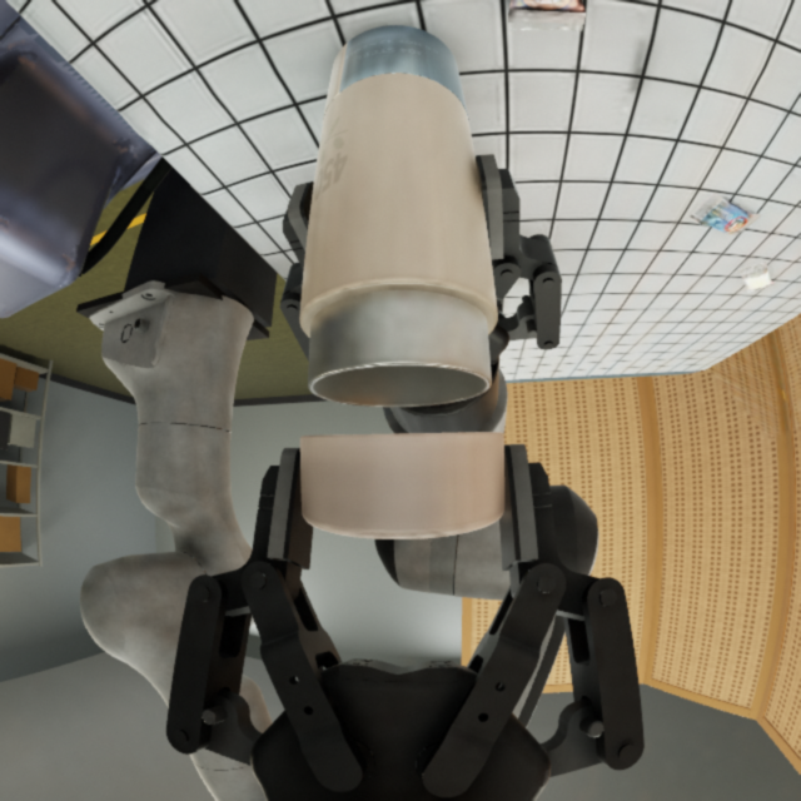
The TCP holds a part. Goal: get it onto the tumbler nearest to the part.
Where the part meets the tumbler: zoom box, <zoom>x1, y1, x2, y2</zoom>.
<zoom>270, 270, 580, 580</zoom>
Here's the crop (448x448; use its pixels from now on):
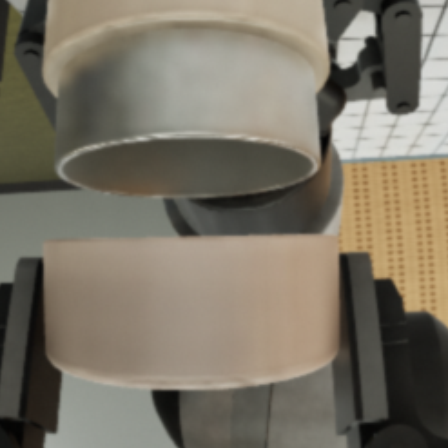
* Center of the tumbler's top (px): (187, 174)
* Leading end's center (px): (190, 238)
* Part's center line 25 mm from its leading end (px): (192, 351)
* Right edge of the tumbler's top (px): (319, 172)
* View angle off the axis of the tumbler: 77 degrees
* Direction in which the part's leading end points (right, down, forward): [-0.02, -1.00, 0.09]
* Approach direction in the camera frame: [-0.02, -0.98, 0.20]
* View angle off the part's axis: 90 degrees
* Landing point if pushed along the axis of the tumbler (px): (189, 180)

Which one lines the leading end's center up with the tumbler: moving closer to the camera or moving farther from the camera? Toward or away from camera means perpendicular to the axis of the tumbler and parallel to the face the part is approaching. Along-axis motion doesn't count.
Closer

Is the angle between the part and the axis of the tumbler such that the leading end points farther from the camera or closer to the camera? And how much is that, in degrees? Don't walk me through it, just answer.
Closer, 6 degrees
